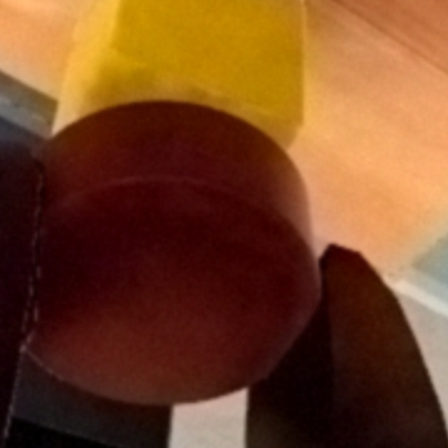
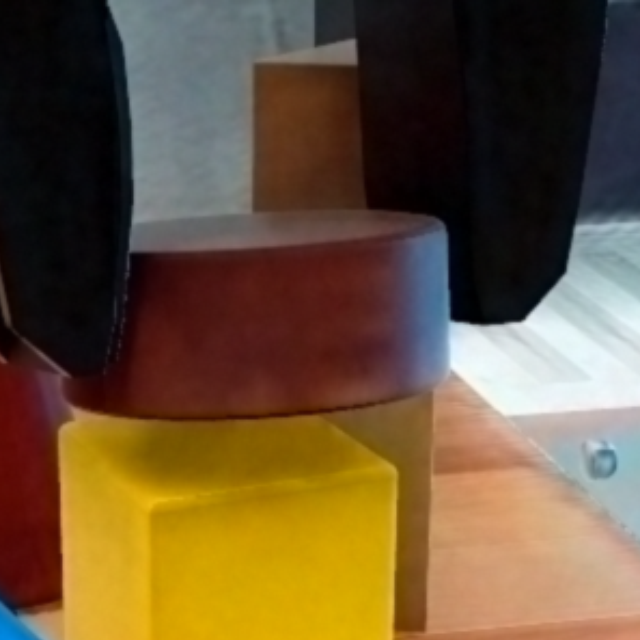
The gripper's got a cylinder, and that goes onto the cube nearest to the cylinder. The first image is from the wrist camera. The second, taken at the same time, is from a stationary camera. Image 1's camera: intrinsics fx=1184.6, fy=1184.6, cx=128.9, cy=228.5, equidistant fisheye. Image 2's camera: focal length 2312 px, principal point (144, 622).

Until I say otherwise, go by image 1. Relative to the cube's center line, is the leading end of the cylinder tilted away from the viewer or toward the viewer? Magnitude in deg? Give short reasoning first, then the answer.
If it were straight, the cylinder would be seen about 49° from end-on
It's seen about 40° from end-on
Its back end leans 49 - 40 = 9° toward the viewer, so its leading end points away from the viewer
Answer: 9° away

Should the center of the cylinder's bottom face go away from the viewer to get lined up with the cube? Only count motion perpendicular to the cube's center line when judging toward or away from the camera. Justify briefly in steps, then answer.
Image 1: leading end at (162, 219), cube at (167, 158)
Image 2: leading end at (254, 388), cube at (223, 442)
Let g be the gap along the axis, d the offset away from image 1's camera, and s the offset to the right in image 1
s ≈ 0.3 mm
In image 1 it looks 8.3 mm out along the axis: 0.72 g + 0.7 d = 8.3
In image 2 it looks 5.6 mm out along the axis: 0.95 g - 0.24 d + 0.22 s = 5.6
Solving: g = 7.0 mm, d = 4.7 mm
Answer: no

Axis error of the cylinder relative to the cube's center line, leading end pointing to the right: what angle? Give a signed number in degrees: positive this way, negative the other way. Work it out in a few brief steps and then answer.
Leading end at (162, 219)
10 mm back along its center line: (160, 269)
If it were straight, that would be at (155, 276)
The difference has a component of 4.7 px to the right
At about 7.65 px/mm, that's 4.7 / 7.65 = 0.6 mm
Its back end leans asin(0.6 / 10) = 3° that way, so its leading end points to the left
Answer: -3

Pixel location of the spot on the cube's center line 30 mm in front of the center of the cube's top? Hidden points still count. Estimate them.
(145, 335)

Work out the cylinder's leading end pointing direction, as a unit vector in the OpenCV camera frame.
[0.04, -0.65, 0.76]

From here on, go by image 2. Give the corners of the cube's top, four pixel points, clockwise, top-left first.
(53, 420), (288, 388), (402, 465), (148, 503)

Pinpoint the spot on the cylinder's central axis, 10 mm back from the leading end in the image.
(249, 292)

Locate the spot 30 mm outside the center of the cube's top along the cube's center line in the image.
(222, 163)

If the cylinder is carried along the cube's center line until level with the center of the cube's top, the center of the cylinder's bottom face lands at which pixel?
(254, 452)

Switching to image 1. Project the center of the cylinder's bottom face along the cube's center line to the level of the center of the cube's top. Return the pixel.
(166, 182)

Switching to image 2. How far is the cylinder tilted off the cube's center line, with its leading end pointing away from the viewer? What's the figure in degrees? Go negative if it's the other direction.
-9

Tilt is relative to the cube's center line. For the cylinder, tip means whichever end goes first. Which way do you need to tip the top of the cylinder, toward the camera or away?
toward

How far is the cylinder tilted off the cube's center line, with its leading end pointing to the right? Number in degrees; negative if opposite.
3

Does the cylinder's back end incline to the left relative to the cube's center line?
yes
